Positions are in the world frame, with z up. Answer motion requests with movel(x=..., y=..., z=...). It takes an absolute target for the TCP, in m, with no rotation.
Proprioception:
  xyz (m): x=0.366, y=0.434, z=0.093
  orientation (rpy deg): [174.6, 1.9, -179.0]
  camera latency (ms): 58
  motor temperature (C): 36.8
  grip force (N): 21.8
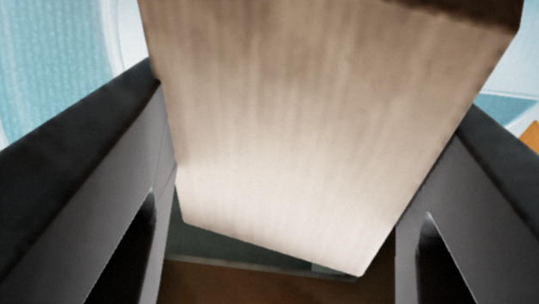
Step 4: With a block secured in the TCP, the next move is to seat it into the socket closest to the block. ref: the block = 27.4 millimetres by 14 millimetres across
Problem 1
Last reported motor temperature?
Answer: 36.8 C
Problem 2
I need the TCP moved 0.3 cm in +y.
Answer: movel(x=0.366, y=0.437, z=0.093)
